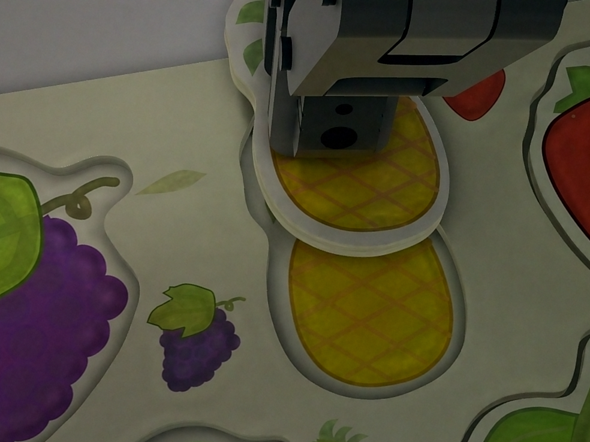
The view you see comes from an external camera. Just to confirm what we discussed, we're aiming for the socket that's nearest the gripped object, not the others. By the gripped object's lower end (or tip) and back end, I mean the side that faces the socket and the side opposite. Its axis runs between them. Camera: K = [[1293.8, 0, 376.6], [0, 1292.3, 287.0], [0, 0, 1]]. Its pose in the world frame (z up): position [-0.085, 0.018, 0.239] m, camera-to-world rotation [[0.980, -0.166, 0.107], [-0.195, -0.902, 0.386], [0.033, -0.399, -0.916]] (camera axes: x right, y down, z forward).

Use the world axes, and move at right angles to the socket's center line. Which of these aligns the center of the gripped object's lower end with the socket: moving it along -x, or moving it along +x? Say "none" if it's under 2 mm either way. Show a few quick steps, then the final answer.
Move right ≈ 3.0 mm, along [0.98, -0.20, 0.00]
Move farther from the camera ≈ -20.4 mm, along [0.20, 0.98, 0.00]
x: 3.0 × 0.98 + -20.4 × 0.2 = -1.1 mm
Answer: none
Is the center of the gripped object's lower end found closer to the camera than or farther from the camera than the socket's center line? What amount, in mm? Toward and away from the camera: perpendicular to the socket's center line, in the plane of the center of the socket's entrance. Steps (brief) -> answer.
Lower end at (339, 112), socket at (352, 234)
Gap along the axis ≈ 12.7 mm
Pushed straight in, it lands at (339, 144)
Its miss has a component of 89.6 px farther from the camera
Scale that way ≈ 4.39 px/mm
Offset = 89.6 / 4.39 = 20.4 mm
Answer: Farther, 20.4 mm
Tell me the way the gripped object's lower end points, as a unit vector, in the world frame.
[-0.15, -0.11, -0.98]
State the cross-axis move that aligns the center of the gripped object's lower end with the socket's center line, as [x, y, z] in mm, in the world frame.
[-1.2, -20.6, 0.0]
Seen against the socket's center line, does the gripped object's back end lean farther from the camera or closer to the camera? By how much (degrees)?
Farther, 8°
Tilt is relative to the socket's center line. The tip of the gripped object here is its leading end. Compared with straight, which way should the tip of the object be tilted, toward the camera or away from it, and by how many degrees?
Away from the camera, 8°
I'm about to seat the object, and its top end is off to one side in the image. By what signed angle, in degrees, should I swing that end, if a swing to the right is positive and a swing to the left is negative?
-7°
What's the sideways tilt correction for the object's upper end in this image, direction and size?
Left, 7°
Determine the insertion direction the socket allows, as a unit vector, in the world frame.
[0.00, 0.00, -1.00]
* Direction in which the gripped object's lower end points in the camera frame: [-0.16, 0.52, 0.84]
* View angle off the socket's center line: 26°
